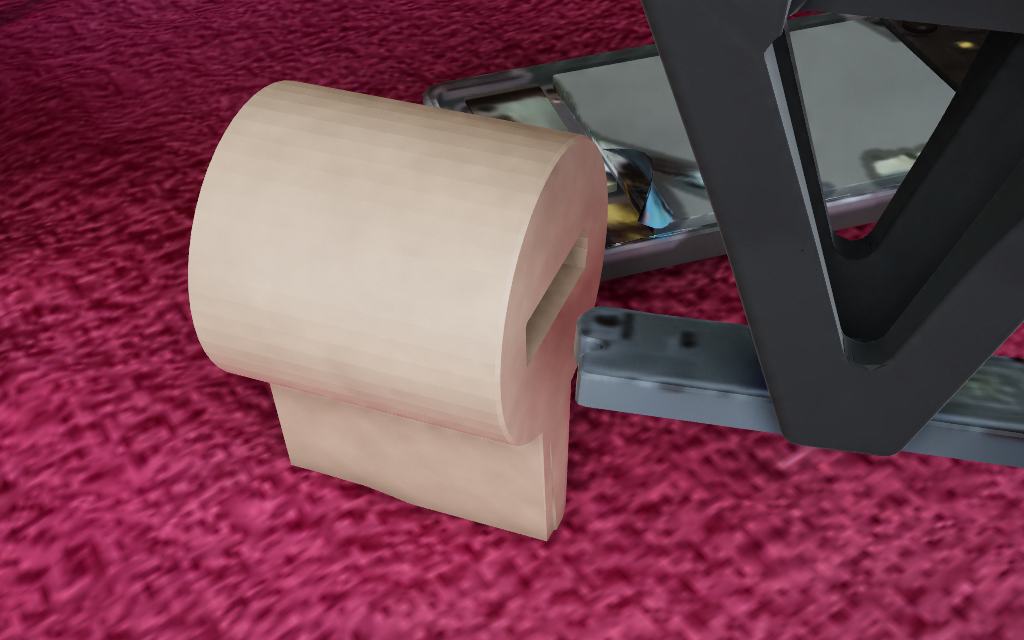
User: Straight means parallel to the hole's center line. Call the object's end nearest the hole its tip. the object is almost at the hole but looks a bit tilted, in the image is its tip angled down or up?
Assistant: its tip is angled down.

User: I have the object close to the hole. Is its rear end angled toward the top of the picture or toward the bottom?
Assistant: Top

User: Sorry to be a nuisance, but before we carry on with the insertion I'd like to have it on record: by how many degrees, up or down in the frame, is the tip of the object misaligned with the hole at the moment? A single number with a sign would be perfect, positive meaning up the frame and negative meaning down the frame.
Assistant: -6°

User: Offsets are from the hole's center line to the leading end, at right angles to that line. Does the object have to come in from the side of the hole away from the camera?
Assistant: No

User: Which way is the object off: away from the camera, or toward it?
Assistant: toward

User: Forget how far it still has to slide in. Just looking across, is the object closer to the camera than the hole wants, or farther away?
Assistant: closer

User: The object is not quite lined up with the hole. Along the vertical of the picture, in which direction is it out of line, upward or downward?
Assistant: Downward

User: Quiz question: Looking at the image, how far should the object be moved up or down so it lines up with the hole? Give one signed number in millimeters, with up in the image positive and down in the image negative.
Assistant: +7.4 mm

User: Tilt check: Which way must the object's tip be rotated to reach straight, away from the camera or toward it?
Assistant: The tip must be rotated 13° away from the camera.

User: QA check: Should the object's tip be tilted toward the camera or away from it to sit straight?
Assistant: The tip should be tilted 13° away from the camera.

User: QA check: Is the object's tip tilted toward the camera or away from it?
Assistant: The tip is tilted 13° toward the camera.
